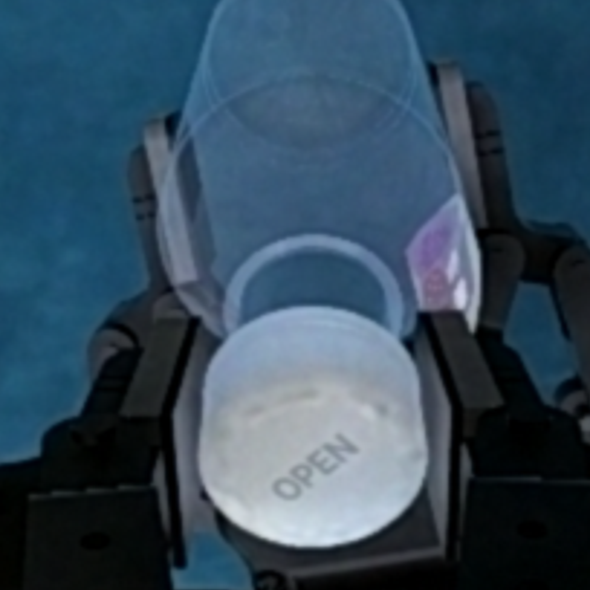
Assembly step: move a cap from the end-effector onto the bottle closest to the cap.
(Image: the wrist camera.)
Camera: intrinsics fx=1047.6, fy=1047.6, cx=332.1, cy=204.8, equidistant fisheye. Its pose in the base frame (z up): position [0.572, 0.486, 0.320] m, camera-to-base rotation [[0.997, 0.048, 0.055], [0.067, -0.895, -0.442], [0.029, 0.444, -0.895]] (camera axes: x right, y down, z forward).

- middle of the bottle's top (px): x=314, y=318
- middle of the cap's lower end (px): x=311, y=397
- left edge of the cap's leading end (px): x=203, y=399
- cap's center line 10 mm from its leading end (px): x=312, y=438
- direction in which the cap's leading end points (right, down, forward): [-0.02, -0.43, 0.90]
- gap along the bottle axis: 19 mm
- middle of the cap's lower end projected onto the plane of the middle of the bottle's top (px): x=310, y=330
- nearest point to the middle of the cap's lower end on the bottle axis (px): x=316, y=385
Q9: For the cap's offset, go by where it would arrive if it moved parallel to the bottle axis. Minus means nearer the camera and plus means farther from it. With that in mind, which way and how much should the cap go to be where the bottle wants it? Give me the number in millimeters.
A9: -2 mm
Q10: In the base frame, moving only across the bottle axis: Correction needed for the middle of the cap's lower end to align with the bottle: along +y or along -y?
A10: +y
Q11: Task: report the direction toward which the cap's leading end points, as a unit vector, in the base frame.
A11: [0.01, -0.01, -1.00]
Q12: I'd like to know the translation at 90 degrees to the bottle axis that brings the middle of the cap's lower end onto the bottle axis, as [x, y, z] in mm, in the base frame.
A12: [0.5, 2.4, 0.0]
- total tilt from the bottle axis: 1 deg
